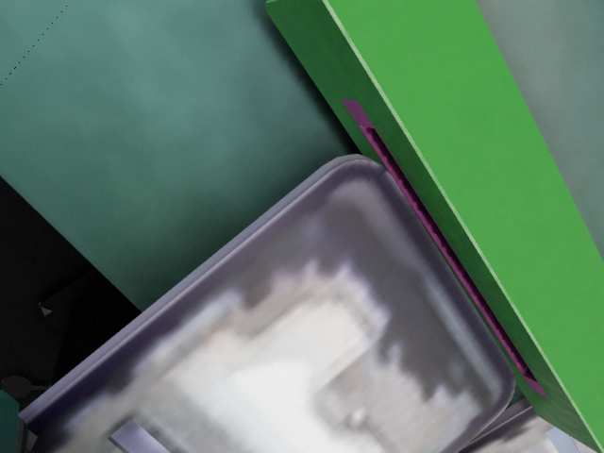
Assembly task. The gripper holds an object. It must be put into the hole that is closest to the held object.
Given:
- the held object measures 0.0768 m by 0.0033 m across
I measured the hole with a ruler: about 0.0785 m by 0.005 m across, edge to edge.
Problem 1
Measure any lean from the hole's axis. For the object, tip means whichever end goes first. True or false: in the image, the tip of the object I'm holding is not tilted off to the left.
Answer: True
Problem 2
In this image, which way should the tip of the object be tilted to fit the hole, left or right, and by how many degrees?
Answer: Left, 6 degrees
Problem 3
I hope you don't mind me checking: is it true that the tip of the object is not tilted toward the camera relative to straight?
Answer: No
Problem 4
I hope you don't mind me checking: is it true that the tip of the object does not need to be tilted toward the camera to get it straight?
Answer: Yes
